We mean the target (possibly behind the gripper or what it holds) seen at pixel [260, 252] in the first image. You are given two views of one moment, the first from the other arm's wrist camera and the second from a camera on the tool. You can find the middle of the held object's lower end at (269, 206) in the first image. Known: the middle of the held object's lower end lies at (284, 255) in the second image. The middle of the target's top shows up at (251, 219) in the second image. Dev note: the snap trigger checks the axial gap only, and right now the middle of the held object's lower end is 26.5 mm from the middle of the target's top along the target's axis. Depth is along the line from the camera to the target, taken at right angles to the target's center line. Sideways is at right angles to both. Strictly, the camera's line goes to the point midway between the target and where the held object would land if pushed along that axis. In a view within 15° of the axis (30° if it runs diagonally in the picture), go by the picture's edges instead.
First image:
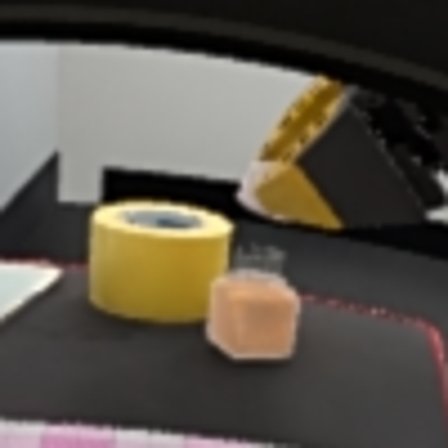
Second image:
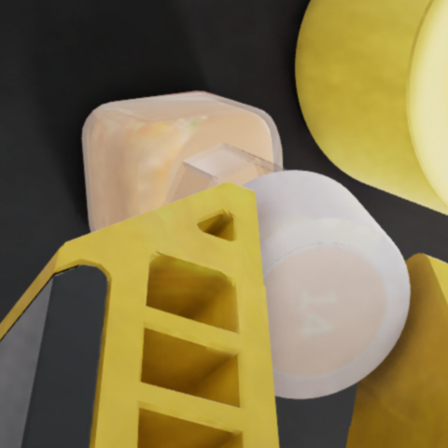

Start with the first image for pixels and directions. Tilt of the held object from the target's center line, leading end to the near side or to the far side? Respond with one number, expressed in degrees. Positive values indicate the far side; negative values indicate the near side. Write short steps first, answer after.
If it were straight, the held object would be seen about 76° from end-on
It's seen about 69° from end-on
Its tail end leans 76 - 69 = 7° to the near side, so its leading end points to the far side
Answer: 7
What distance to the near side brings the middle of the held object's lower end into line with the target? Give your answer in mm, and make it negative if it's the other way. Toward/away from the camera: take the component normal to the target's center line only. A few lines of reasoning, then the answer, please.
The first image: leading end at (269, 206), target at (260, 252)
The second image: leading end at (284, 255), target at (251, 219)
Let g be the gap along the axis, d the offset away from the first image's camera, and s the offset to the right in the first image
s ≈ 1.8 mm
In the first image it looks 23.5 mm out along the axis: 0.96 g + 0.28 d = 23.5
In the second image it looks 7.1 mm out along the axis: 0.5 g + 0.86 d + 0.09 s = 7.1
Solving: g = 26.6 mm, d = -7.4 mm
Answer: -7.4
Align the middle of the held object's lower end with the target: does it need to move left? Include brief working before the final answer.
Leading end at (269, 206), target at (260, 252)
Gap along the axis ≈ 26.5 mm
Pushed straight on, it lands at (263, 256)
Its miss has a component of 4.0 px right
Scale that way ≈ 2.27 px/mm
Offset = 4.0 / 2.27 = 1.8 mm
Answer: yes
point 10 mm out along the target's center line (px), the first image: (262, 233)
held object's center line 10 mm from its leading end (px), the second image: (301, 284)
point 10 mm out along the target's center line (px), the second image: (276, 232)
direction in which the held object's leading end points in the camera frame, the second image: [-0.30, -0.26, 0.92]
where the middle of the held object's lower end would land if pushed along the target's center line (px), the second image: (215, 215)
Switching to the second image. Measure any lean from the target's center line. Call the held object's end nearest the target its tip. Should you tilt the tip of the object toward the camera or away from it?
toward
